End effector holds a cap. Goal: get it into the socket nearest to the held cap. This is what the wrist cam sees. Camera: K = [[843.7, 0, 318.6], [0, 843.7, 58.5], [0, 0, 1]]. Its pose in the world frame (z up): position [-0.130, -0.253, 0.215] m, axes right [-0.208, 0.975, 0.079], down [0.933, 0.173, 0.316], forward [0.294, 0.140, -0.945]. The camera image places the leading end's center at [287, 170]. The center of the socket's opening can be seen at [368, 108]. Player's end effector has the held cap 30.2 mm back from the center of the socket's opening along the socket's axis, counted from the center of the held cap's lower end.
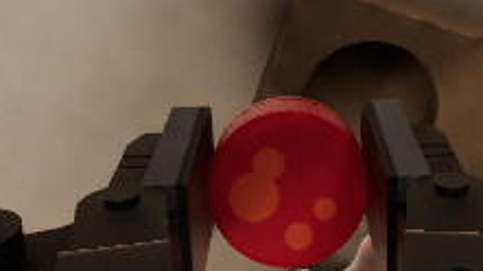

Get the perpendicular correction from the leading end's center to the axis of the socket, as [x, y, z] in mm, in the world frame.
[-4.4, 19.5, 0.0]
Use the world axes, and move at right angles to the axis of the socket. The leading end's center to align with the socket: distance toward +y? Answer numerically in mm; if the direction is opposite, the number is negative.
19
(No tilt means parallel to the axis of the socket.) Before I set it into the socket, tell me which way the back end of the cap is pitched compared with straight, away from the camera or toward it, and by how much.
Toward the camera by 12°
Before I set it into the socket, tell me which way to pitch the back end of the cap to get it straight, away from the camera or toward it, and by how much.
Away from the camera by 12°
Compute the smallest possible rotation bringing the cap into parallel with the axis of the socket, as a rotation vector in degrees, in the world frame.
[-4, 12, 0]
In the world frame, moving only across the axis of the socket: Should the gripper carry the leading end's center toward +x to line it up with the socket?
No
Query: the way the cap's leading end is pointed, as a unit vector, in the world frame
[0.20, 0.07, -0.98]
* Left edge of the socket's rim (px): [300, 124]
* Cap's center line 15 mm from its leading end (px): [289, 190]
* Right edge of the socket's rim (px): [437, 92]
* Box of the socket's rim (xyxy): [298, 42, 438, 172]
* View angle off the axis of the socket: 23°
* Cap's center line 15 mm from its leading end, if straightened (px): [291, 207]
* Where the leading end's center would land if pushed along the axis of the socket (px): [282, 112]
